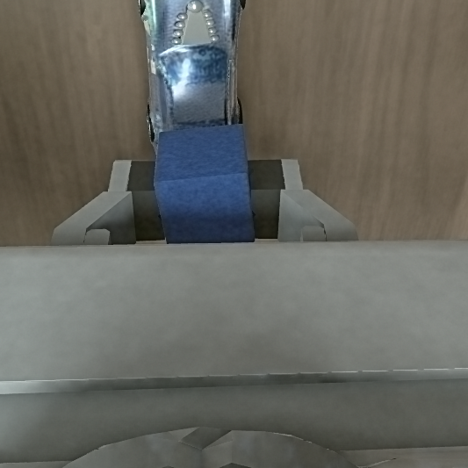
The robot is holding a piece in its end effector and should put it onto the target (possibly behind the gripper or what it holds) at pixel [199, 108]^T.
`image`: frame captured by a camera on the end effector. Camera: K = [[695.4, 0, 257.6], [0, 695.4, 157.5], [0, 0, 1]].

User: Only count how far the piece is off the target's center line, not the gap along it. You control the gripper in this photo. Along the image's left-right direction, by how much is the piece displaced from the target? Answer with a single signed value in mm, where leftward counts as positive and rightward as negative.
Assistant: +2.3 mm
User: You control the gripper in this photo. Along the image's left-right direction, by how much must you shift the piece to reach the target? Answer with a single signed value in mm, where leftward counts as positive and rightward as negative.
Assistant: -2.3 mm
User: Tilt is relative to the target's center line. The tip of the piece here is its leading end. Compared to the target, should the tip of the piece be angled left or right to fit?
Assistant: Left.
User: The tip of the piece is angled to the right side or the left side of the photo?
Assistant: It is angled to the right side.
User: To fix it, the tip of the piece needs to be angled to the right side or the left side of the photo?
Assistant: It needs to be angled to the left side.
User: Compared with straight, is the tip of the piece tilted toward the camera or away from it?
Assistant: The tip is tilted 3° away from the camera.
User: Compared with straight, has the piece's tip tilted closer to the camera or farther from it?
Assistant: Farther from the camera.
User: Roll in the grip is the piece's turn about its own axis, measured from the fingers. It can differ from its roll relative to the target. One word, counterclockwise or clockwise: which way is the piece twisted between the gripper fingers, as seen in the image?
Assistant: counterclockwise
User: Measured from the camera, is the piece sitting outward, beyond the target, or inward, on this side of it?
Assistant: Outward
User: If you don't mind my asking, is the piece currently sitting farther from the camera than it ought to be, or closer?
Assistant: farther
